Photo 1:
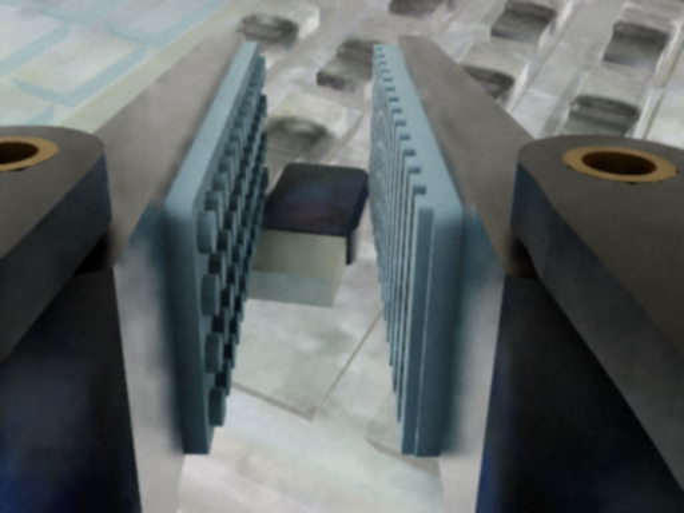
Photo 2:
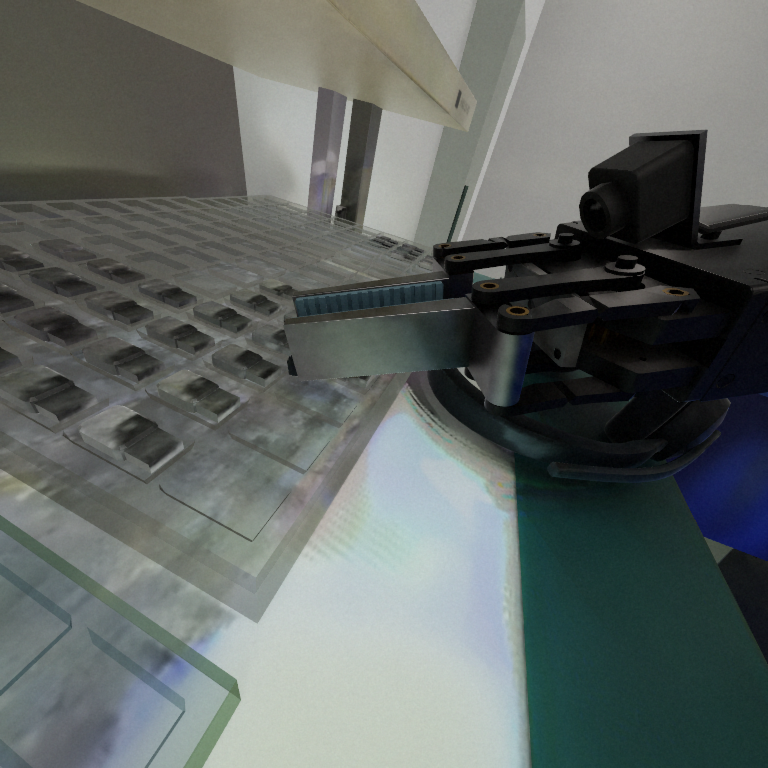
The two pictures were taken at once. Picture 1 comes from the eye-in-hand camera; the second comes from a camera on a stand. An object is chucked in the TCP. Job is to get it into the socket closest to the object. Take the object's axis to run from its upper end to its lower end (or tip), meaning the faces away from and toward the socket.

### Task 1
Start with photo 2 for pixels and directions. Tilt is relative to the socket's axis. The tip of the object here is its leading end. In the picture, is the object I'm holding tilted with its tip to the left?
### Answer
No
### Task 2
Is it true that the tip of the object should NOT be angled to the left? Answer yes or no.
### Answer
no
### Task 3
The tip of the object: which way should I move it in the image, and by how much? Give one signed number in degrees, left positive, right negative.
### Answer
10°
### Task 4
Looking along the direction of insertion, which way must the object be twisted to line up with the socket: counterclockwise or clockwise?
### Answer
clockwise
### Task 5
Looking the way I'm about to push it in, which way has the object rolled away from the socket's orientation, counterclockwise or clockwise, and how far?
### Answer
Counterclockwise, 17°.
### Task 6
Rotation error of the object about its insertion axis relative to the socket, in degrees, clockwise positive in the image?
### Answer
-17
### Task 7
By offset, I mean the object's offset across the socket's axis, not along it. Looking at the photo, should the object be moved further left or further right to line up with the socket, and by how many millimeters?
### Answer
Further left, 1.7 mm
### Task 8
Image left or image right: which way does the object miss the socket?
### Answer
Image right
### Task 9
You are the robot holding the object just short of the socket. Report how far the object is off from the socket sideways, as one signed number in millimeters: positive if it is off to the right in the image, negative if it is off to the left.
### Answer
+1.7 mm
